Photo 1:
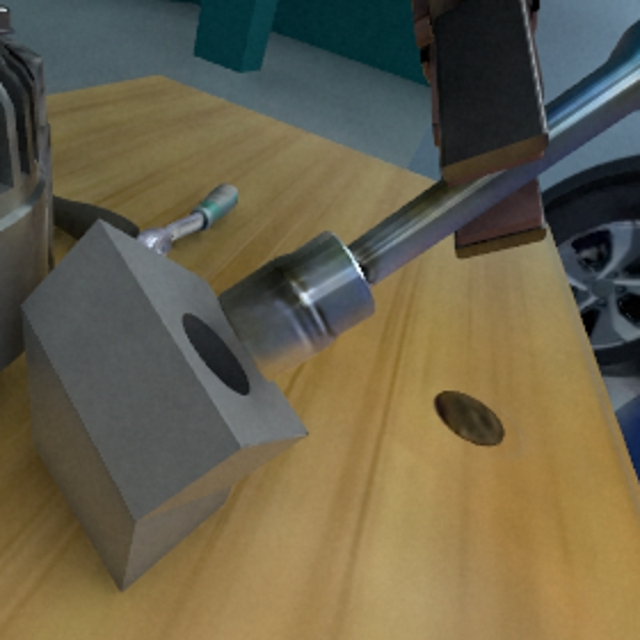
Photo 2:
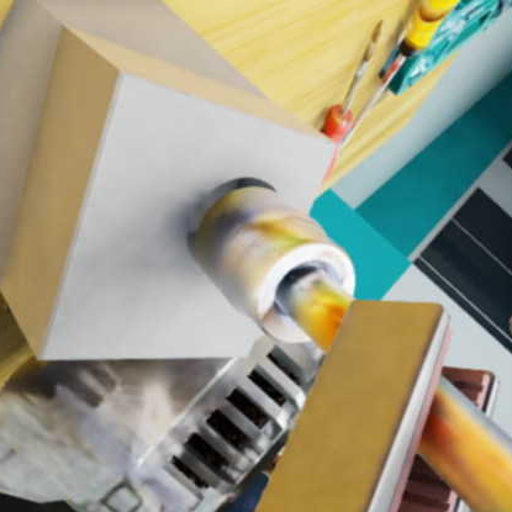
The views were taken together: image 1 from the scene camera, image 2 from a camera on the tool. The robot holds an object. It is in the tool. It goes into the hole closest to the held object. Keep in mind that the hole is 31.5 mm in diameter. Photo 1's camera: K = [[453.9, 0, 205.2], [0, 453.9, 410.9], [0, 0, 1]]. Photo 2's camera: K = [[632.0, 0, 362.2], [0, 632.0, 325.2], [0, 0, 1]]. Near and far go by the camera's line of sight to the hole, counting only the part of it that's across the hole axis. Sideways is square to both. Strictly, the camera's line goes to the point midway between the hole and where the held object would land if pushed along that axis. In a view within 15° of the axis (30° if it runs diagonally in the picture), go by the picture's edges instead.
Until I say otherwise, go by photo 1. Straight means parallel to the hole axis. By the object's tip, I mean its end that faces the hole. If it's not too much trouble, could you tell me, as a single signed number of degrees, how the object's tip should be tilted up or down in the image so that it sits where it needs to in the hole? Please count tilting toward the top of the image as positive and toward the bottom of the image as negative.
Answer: -7.2°

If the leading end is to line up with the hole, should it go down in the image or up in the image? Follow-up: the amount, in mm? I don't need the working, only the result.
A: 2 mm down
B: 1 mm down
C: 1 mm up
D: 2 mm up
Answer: D

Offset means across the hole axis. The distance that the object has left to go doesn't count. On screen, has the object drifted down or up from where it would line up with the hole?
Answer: Down

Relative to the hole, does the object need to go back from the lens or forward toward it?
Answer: Forward toward the lens, 2 mm.

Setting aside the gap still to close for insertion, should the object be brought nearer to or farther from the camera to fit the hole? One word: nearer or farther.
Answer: nearer

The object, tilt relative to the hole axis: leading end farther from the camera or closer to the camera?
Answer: closer
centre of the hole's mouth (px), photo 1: (217, 353)
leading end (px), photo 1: (244, 339)
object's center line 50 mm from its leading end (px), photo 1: (397, 243)
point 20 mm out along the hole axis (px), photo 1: (268, 311)
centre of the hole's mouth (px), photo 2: (237, 228)
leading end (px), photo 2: (247, 239)
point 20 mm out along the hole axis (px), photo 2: (274, 262)
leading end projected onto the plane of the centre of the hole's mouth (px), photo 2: (231, 224)
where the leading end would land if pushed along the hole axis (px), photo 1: (222, 357)

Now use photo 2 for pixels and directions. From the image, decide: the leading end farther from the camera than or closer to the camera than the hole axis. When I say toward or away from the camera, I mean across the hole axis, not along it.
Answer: closer

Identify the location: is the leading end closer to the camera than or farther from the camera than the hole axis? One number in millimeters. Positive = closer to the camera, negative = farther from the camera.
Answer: 3
